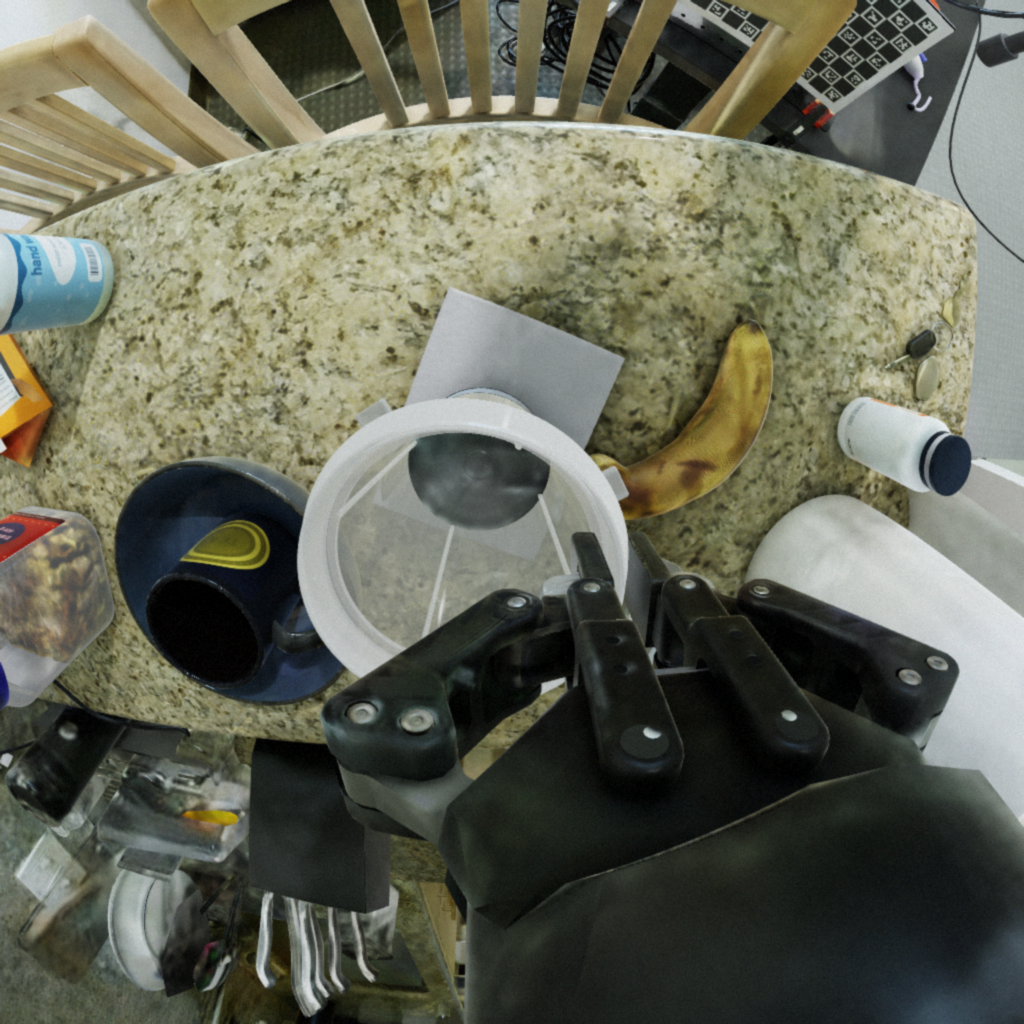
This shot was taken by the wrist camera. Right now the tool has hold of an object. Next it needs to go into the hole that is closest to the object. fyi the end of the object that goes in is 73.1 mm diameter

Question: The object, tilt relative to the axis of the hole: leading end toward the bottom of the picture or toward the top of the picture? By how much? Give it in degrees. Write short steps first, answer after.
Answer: Leading end at (481, 449)
50 mm back along its center line: (477, 475)
If it were straight, that would be at (477, 473)
The difference has a component of 1.5 px toward the bottom of the picture
At about 1.99 px/mm, that's 1.5 / 1.99 = 0.8 mm
Its tail end leans asin(0.8 / 50) = 1° that way, so its leading end points toward the top of the picture
So: Up, 1 degree
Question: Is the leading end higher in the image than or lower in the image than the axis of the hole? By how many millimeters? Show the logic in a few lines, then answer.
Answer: Leading end at (481, 449), hole at (481, 450)
Gap along the axis ≈ 15.8 mm
Pushed straight in, it lands at (482, 442)
Its miss has a component of 7.6 px toward the top of the picture
Scale that way ≈ 1.61 px/mm
Offset = 7.6 / 1.61 = 4.7 mm
So: Higher, 4.7 mm
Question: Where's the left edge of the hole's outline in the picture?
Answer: (418, 451)
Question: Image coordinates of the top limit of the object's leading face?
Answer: (480, 387)
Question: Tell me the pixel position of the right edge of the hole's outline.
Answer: (544, 450)
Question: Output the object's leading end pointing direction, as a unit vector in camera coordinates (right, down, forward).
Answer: [-0.01, -0.37, 0.93]
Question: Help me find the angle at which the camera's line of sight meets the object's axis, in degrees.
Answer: 15 degrees
